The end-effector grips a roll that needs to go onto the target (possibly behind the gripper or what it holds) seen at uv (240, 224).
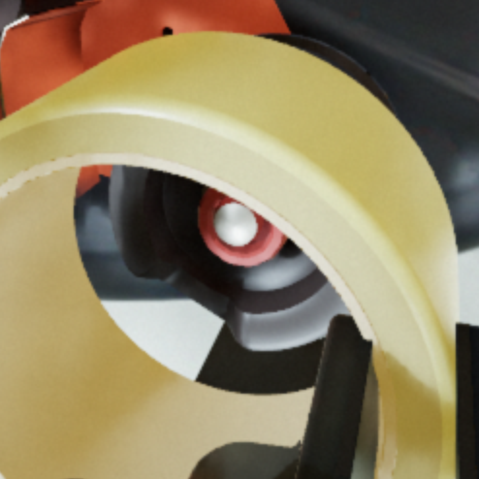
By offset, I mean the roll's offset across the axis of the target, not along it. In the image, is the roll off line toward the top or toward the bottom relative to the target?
Toward the top
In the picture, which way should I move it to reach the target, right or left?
left
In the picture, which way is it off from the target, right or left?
right
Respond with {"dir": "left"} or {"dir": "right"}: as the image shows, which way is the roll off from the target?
{"dir": "right"}
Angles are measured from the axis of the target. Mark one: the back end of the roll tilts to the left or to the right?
left
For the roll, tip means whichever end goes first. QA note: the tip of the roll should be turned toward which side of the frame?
Left
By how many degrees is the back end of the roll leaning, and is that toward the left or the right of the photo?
1.7°, toward the left.
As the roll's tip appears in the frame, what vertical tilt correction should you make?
Tip tilted down
